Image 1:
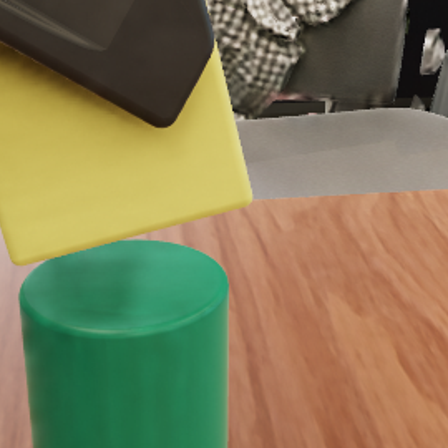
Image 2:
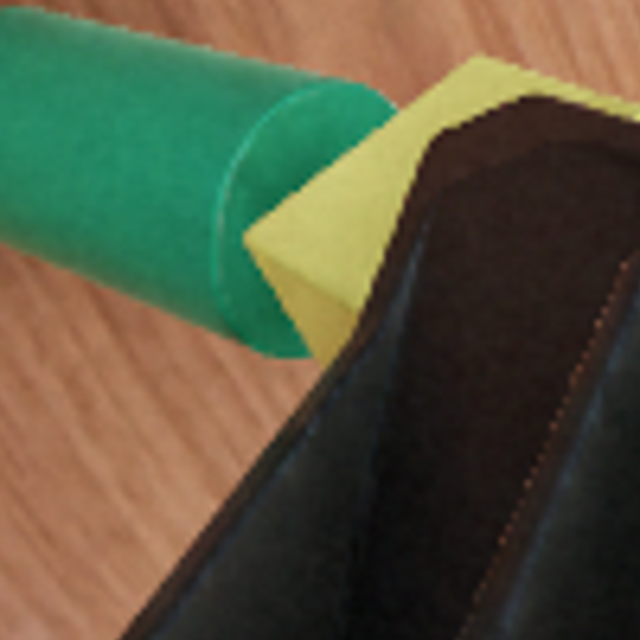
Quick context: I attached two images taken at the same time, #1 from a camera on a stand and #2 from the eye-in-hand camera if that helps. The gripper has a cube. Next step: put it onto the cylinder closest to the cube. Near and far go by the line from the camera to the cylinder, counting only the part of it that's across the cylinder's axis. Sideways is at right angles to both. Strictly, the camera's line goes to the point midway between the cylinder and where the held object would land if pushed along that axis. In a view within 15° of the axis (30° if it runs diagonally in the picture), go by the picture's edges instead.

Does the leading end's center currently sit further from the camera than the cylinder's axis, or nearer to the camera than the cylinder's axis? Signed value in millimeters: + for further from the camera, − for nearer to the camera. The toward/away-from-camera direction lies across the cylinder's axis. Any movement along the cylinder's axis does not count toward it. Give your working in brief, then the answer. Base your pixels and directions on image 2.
Image 2: leading end at (424, 249), cylinder at (327, 220)
Image 1: leading end at (135, 210), cylinder at (125, 279)
Let g be the gap along the axis, d the offset away from image 2's camera, and s the offset downward in image 2
s ≈ -0.3 mm
In image 2 it looks 10.1 mm out along the axis: 0.71 g + 0.7 d = 10.1
In image 1 it looks 9.3 mm out along the axis: 0.89 g - 0.37 d - 0.25 s = 9.3
Solving: g = 11.5 mm, d = 2.8 mm
Final answer: 2.8
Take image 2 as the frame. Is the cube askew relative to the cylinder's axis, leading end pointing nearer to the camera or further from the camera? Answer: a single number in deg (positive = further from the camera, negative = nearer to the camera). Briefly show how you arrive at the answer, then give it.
Leading end at (424, 249)
10 mm back along its center line: (477, 277)
If it were straight, that would be at (499, 273)
The difference has a component of 16.4 px nearer to the camera
At about 6.51 px/mm, that's 16.4 / 6.51 = 2.5 mm
Its back end leans asin(2.5 / 10) = 14° that way, so its leading end points further from the camera
Final answer: 14
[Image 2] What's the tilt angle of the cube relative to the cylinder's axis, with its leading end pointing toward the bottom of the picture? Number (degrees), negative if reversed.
-6
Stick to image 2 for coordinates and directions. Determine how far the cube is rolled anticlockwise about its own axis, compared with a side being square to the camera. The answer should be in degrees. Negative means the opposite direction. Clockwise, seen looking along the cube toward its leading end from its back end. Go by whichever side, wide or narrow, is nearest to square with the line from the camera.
-27
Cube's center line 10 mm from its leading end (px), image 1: (115, 139)
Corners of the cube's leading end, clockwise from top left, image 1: (37, 212), (234, 161), (255, 206), (11, 271)
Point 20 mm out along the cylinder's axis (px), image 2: (469, 267)
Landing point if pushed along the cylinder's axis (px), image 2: (346, 223)
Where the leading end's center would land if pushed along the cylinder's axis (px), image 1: (139, 285)
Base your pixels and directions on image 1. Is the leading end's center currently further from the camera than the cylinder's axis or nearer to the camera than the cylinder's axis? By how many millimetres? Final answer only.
Nearer, 2.1 mm
